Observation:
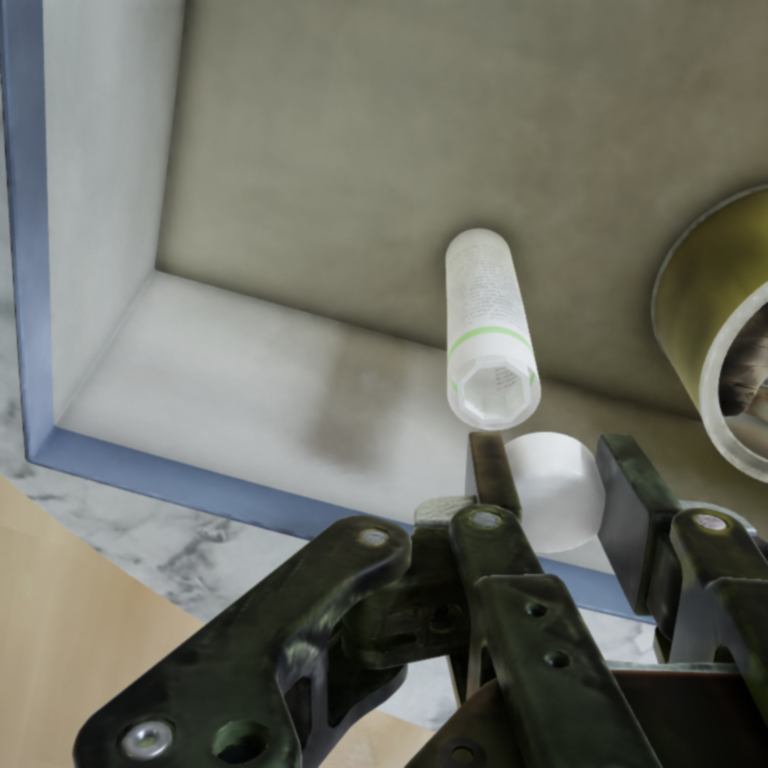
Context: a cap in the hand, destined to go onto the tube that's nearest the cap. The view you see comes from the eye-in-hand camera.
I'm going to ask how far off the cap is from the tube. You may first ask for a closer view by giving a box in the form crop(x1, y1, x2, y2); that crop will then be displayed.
crop(430, 280, 680, 530)
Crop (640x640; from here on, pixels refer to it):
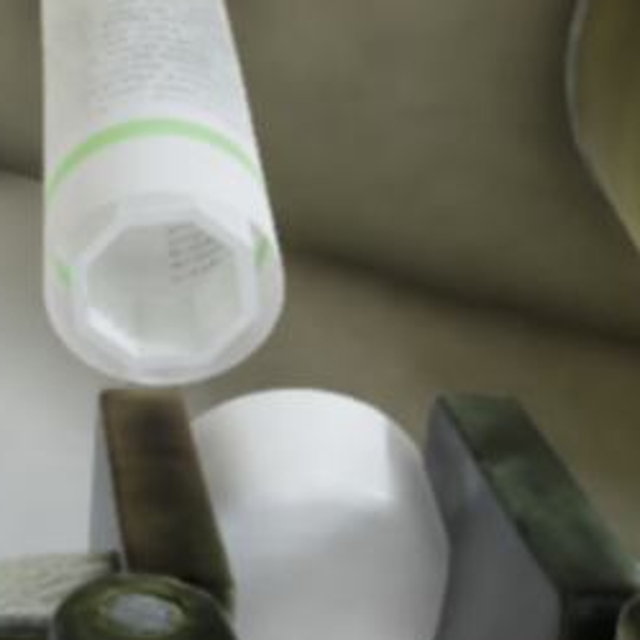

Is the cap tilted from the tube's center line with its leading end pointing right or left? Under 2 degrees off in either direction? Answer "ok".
ok
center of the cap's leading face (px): (287, 499)
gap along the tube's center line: 26.7 mm
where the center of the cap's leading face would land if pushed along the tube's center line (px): (255, 337)

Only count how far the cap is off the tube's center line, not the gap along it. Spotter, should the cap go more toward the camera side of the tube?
Yes
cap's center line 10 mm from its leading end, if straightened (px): (302, 571)
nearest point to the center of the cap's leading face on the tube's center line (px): (184, 448)
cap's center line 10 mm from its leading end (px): (303, 569)
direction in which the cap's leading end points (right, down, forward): [0.05, -0.49, 0.87]
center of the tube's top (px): (163, 291)
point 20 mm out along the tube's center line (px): (178, 405)
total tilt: 1.0 degrees
